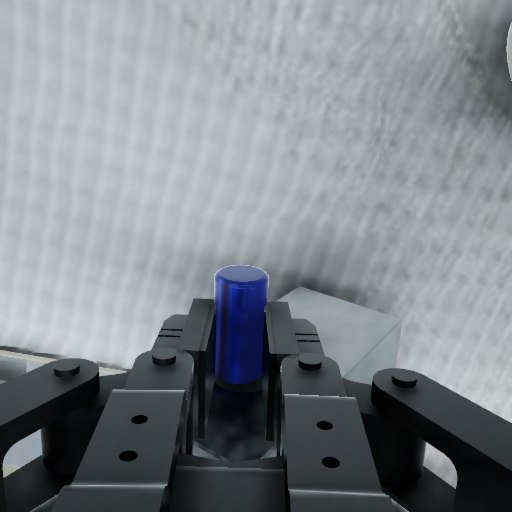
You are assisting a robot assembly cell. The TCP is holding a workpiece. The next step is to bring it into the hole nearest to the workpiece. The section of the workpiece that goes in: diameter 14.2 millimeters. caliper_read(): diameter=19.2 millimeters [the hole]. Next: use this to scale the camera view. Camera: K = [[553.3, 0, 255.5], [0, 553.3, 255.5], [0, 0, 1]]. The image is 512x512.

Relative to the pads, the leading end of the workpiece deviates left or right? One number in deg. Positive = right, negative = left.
0
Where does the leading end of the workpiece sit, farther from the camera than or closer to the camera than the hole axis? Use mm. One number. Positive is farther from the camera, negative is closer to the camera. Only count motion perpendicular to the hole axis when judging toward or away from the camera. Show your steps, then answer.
Leading end at [238, 370], hole at [243, 372]
Gap along the axis ≈ 0.8 mm
Pushed straight in, it lands at [238, 372]
Its miss has a component of 0.8 px closer to the camera
Scale that way ≈ 1.97 px/mm
Offset = 0.8 / 1.97 = 0.4 mm
Answer: -0.4
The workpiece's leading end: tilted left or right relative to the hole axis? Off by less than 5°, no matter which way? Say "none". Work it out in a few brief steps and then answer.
Leading end at [238, 370]
30 mm back along its center line: [241, 273]
If it were straight, that would be at [241, 275]
The difference has a component of 0.2 px right
At about 3.72 px/mm, that's 0.2 / 3.72 = 0.1 mm
Its back end leans asin(0.1 / 30) = 0° that way
Answer: none
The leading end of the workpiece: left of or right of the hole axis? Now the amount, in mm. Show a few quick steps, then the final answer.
Leading end at [238, 370], hole at [243, 372]
Gap along the axis ≈ 0.8 mm
Pushed straight in, it lands at [238, 372]
Its miss has a component of 5.5 px left
Scale that way ≈ 3.46 px/mm
Offset = 5.5 / 3.46 = 1.6 mm
Answer: Left, 1.6 mm
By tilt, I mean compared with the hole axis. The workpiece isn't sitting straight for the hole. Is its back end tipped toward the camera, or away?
Away
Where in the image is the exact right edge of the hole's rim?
[276, 373]
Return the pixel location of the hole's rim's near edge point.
[243, 392]
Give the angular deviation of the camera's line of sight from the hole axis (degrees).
56°
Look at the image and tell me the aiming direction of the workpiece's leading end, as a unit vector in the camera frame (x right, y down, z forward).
[-0.04, 0.94, 0.34]
